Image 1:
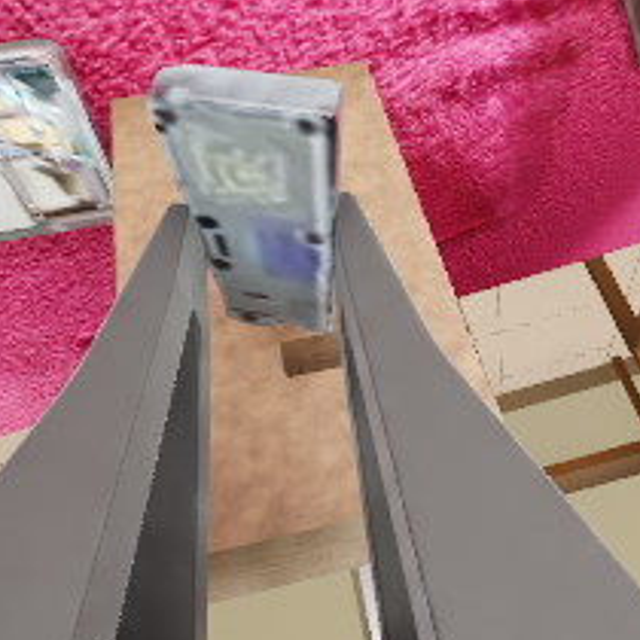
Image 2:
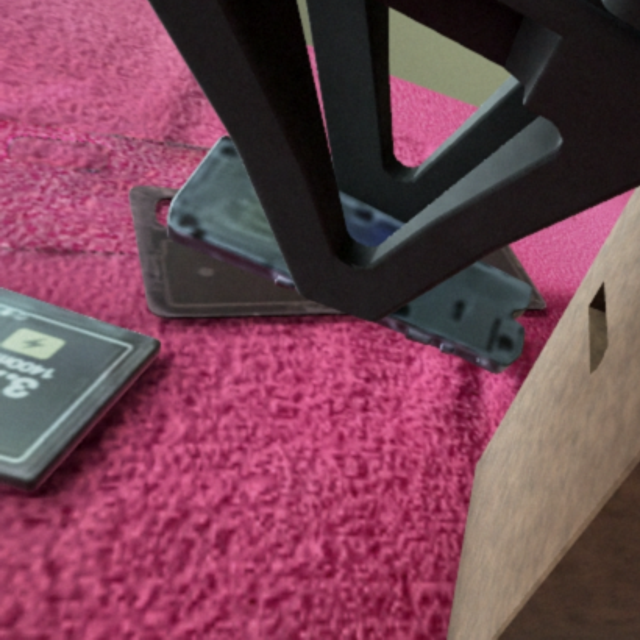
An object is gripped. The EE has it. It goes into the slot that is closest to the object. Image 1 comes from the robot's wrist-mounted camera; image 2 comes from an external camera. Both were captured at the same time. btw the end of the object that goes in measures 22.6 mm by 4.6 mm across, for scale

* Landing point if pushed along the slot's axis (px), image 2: (597, 358)
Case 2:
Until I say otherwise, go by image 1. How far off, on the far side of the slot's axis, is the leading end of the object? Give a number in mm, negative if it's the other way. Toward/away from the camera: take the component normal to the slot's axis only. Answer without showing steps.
-1
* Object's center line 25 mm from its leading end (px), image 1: (270, 260)
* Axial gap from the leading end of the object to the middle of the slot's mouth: 17 mm
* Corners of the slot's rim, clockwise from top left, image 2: (604, 280), (608, 350), (590, 378), (588, 306)
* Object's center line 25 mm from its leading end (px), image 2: (412, 282)
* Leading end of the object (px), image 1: (281, 319)
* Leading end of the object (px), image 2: (524, 332)
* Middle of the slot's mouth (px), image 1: (336, 348)
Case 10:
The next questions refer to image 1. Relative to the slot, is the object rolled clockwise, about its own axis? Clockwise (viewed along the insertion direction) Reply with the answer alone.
Yes
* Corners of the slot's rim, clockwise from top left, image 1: (273, 343), (389, 319), (400, 354), (280, 379)
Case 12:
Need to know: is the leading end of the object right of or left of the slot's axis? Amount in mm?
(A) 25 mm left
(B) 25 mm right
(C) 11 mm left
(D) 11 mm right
C
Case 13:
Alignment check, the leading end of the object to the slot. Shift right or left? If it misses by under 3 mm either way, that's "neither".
Right
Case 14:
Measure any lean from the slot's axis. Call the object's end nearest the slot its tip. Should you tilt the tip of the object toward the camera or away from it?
toward
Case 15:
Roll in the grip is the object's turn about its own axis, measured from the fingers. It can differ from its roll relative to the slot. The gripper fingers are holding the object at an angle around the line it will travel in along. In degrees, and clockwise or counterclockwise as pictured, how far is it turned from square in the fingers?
14 degrees, clockwise
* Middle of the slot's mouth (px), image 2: (597, 326)
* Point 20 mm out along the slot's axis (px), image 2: (517, 296)
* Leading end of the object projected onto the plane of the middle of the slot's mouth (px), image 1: (287, 357)
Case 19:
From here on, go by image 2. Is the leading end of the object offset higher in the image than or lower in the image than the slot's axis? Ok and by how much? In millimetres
7 mm lower
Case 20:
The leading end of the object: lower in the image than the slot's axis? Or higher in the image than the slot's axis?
Lower
